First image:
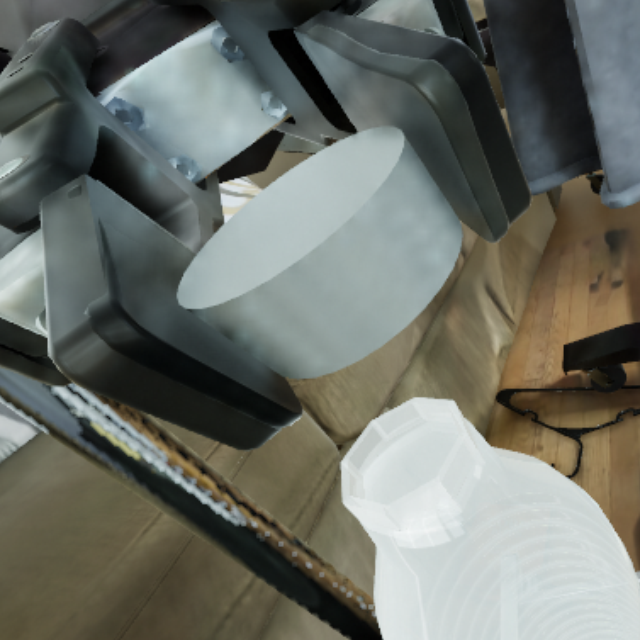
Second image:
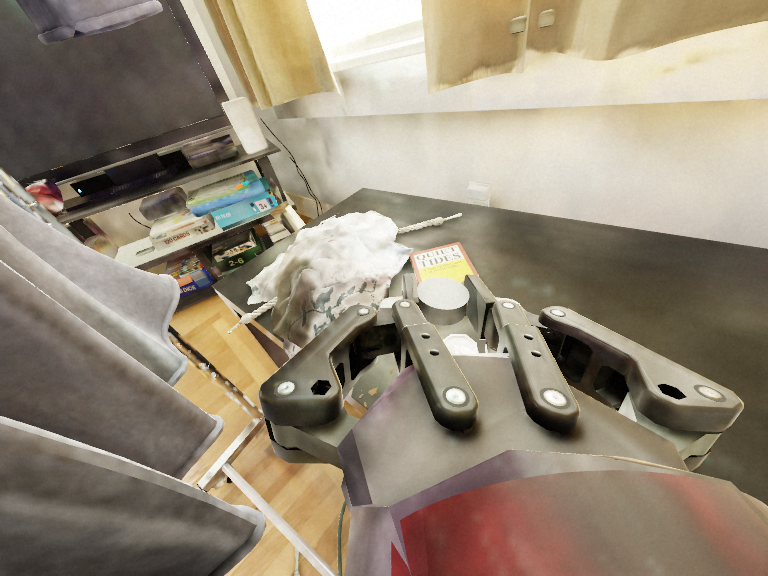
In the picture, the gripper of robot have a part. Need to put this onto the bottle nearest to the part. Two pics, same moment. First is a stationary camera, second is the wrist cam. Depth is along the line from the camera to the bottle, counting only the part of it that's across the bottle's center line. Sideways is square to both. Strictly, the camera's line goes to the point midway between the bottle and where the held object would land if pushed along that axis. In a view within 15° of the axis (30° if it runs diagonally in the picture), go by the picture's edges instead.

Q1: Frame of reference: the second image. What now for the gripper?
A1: Swing the part's back end 10° to the left and 6° toward the viewer, pivoting on its leading end. Move the part 9.8 mm to the right and 6.0 mm toward the viewer. Then push it straight on.
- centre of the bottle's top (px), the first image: (402, 448)
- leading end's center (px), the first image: (361, 280)
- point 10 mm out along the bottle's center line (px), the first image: (373, 410)
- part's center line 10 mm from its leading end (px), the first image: (304, 220)
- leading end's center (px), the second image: (440, 307)
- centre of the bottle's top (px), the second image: (458, 348)
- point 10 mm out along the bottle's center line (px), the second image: (458, 338)
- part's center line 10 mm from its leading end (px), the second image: (442, 294)
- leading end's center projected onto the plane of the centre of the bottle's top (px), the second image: (442, 340)
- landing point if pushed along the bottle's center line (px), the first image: (461, 439)

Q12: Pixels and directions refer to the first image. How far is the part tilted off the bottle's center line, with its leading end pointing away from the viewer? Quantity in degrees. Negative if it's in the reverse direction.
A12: +5
